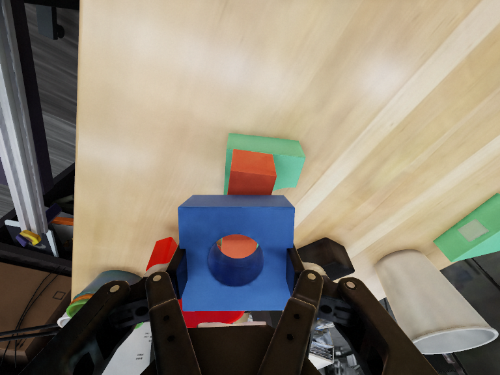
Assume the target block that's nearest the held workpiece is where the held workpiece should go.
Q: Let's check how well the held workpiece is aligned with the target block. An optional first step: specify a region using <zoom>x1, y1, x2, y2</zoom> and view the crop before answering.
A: <zoom>110, 20, 390, 300</zoom>
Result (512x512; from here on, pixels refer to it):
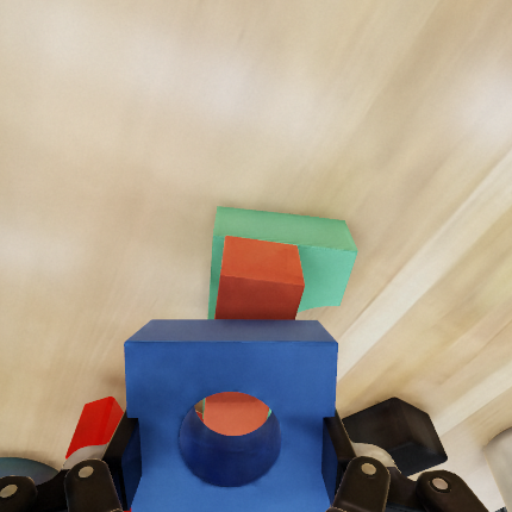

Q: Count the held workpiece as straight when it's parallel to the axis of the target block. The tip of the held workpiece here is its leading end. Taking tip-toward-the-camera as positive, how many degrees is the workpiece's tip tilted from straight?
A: -27 degrees

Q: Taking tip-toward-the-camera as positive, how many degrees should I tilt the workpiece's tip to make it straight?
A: 27 degrees

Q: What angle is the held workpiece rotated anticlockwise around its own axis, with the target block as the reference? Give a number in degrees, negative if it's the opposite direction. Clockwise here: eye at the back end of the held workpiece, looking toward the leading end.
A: +7

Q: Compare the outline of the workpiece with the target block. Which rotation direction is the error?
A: Counterclockwise

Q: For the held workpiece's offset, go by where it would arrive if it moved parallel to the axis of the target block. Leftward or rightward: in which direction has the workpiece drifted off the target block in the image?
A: Leftward

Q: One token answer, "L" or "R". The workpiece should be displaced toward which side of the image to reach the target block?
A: R

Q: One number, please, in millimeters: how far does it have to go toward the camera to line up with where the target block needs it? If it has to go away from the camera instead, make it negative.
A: -22 mm

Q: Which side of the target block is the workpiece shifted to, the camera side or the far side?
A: The camera side, 22 mm.

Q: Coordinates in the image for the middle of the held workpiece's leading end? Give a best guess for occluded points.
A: (234, 398)

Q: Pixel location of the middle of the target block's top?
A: (240, 394)

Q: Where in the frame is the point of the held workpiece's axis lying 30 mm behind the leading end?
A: (233, 431)

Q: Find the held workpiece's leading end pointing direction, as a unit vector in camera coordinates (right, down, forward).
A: [-0.03, -0.17, 0.98]

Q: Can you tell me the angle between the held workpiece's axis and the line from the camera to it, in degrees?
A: 24°

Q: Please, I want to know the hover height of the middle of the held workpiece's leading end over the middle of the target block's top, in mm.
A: 20 mm

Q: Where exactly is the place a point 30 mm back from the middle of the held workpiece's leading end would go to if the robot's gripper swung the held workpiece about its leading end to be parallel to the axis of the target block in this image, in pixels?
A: (232, 458)

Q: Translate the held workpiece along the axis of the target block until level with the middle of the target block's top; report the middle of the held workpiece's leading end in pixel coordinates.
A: (236, 367)
